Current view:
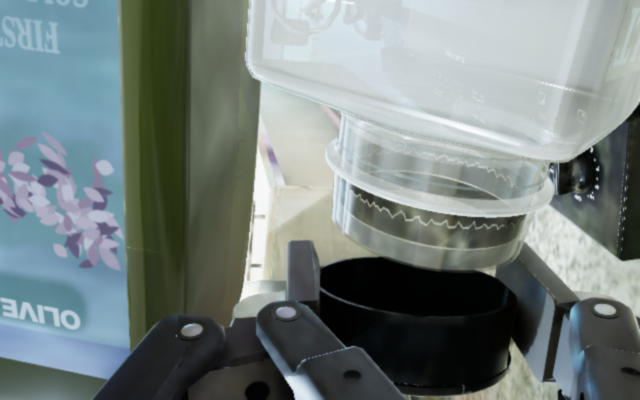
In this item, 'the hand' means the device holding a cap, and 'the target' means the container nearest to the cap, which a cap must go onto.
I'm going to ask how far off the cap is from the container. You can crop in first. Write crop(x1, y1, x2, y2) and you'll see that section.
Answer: crop(260, 80, 580, 400)
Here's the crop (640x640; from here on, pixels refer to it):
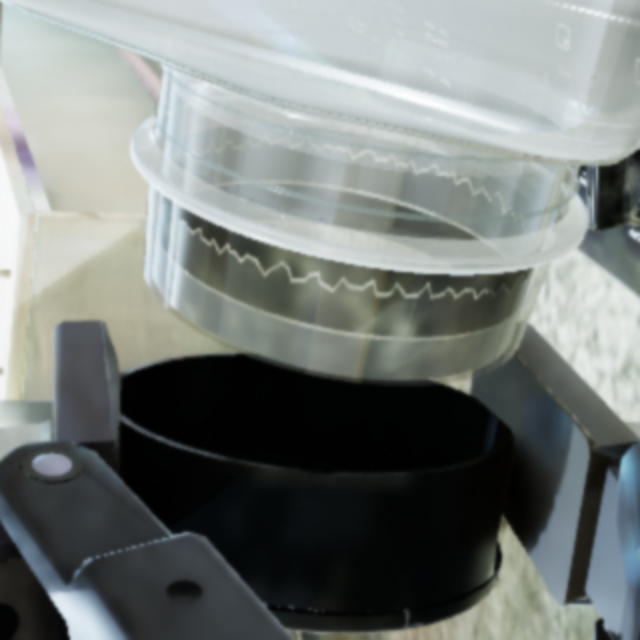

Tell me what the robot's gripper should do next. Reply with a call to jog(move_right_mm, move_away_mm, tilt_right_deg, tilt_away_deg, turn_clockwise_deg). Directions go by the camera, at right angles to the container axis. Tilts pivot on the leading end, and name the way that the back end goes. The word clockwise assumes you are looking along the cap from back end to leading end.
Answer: jog(0.6, 0.6, -6, 12, 0)

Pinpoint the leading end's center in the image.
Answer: (302, 404)

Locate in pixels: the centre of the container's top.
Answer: (328, 291)

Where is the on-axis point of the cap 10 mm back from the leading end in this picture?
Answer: (296, 475)

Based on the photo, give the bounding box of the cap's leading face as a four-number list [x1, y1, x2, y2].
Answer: [99, 352, 514, 477]

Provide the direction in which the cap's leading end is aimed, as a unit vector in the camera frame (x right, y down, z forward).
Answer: [0.05, -0.99, -0.16]

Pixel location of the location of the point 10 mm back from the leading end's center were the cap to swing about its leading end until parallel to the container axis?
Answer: (290, 467)
